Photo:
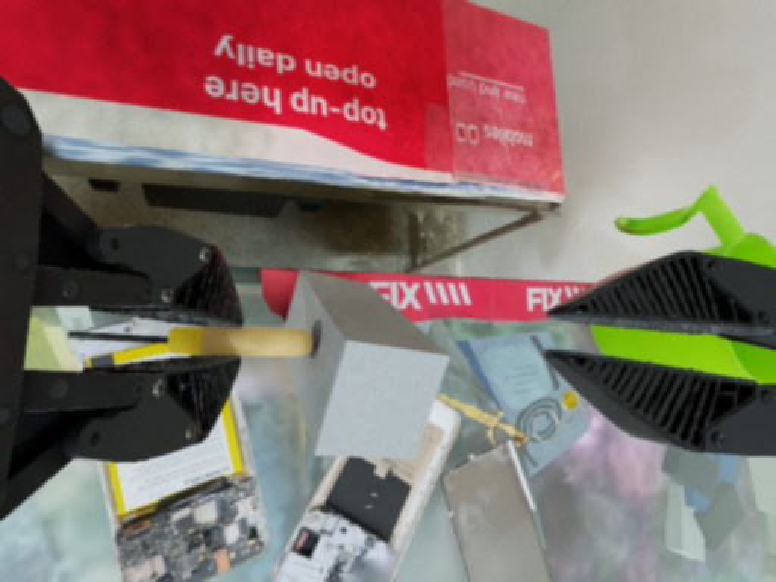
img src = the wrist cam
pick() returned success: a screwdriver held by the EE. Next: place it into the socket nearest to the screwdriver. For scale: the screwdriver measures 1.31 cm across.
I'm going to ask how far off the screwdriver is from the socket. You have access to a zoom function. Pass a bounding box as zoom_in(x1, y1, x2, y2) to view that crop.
zoom_in(210, 270, 370, 430)
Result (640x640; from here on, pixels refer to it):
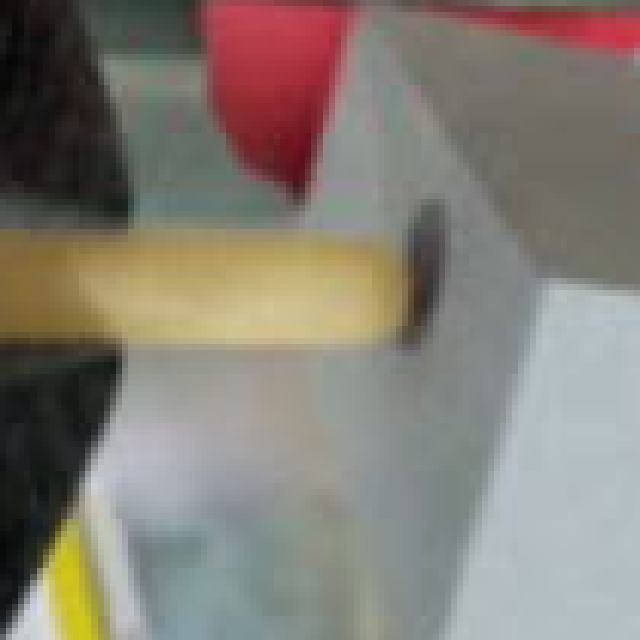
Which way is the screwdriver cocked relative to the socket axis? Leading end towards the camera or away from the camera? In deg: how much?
Away, 3°
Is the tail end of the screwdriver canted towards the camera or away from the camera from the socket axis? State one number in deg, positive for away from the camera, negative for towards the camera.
-3
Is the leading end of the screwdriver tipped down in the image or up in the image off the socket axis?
Up
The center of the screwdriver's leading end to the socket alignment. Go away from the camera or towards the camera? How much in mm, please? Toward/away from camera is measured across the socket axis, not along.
Unclear from this view: probably between 7.0 mm towards and 6.0 mm away. A closer look or another angle would help.
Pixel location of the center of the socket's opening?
(420,275)
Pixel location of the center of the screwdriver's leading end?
(397,290)
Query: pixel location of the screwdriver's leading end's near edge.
(411,292)
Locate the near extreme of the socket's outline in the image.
(439,277)
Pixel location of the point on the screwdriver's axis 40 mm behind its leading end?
(50,285)
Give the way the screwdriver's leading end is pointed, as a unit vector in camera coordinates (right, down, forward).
[0.88, 0.07, 0.47]
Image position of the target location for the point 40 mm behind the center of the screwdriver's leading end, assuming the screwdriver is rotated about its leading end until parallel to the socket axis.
(54,241)
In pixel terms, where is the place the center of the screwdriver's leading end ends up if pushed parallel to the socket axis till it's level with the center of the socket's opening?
(413,293)
